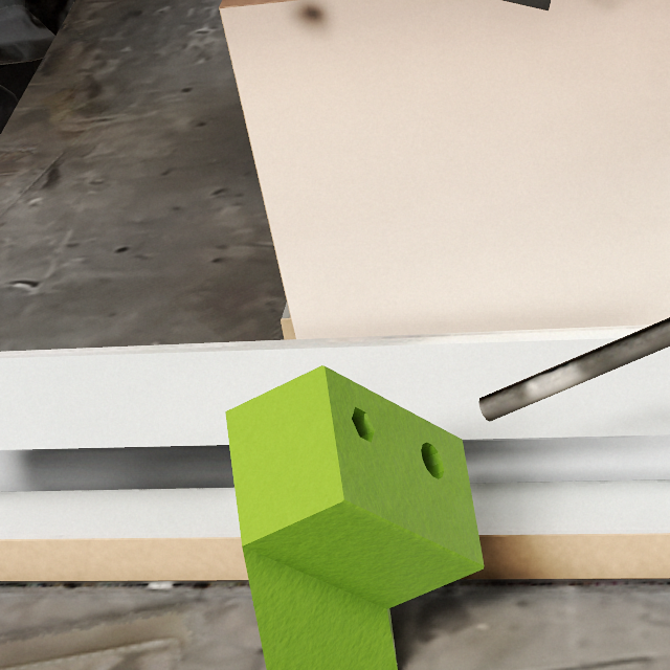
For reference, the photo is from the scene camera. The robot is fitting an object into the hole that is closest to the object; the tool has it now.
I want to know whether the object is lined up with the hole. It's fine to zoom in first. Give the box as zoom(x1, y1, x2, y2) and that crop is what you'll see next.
zoom(350, 270, 610, 530)
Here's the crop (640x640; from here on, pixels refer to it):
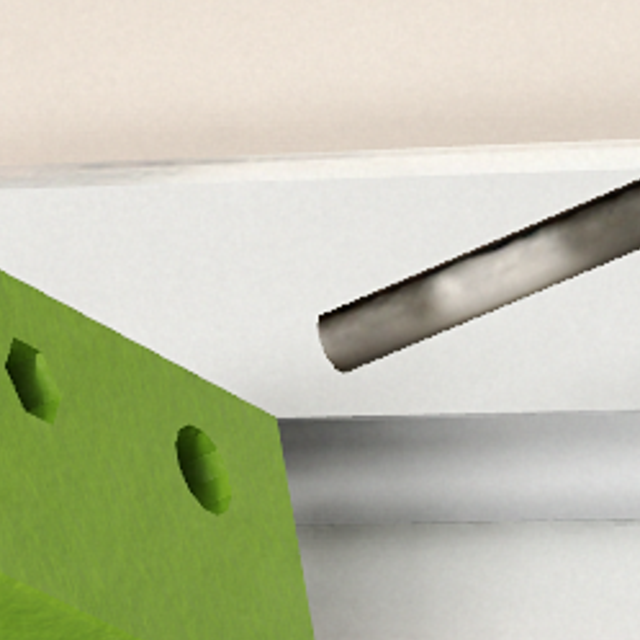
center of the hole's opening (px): (203, 469)
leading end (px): (334, 343)
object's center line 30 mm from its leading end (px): (576, 241)
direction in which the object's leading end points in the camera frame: [-0.81, 0.37, 0.45]
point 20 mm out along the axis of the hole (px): (356, 401)
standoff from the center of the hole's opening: 21.1 mm
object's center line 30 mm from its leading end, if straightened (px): (570, 235)
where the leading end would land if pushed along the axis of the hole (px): (173, 416)
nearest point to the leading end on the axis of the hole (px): (364, 397)

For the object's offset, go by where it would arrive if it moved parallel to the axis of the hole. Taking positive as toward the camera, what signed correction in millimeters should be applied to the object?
-1.3 mm

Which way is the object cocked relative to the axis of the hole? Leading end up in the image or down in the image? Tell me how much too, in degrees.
up, 1°

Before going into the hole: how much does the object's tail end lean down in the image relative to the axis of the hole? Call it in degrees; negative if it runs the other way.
1
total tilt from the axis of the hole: 2°
